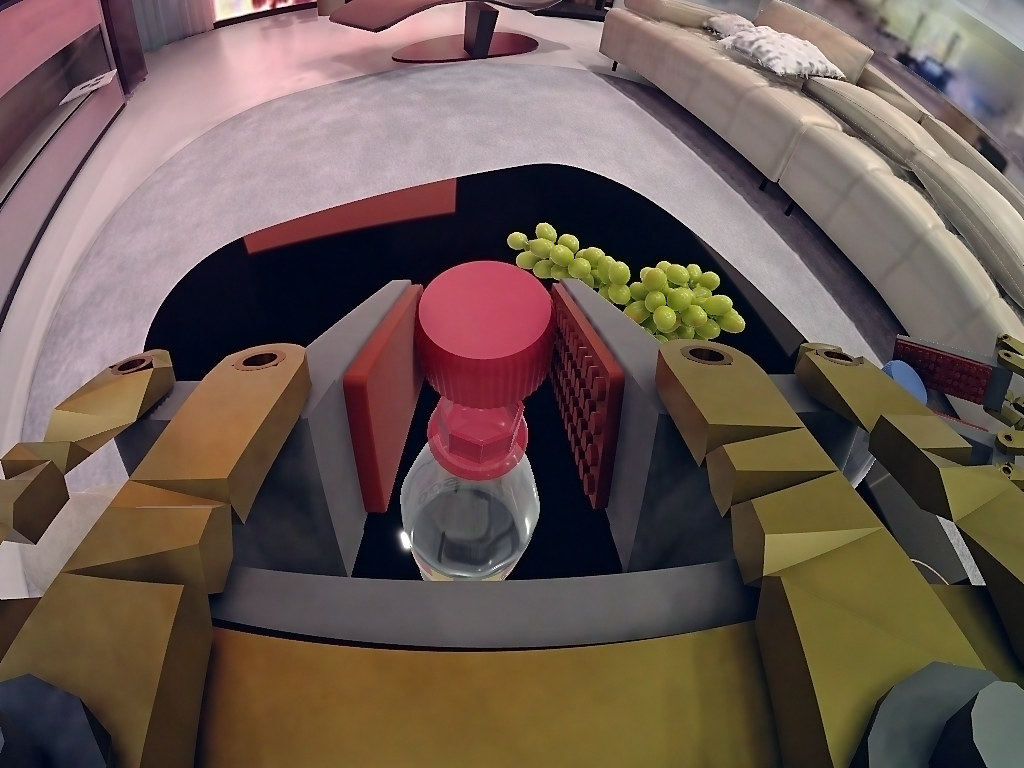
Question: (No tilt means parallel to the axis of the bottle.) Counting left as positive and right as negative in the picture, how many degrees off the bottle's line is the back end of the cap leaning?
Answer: 4.9°
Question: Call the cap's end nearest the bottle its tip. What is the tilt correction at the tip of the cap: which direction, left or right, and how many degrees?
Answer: Left, 4.9°
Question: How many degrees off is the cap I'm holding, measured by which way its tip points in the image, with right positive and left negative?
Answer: 4.9°
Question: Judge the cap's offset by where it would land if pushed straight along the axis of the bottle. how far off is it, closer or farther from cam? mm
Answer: closer, 2.8 mm
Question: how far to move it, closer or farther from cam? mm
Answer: farther, 2.8 mm
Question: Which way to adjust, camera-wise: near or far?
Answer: Far.
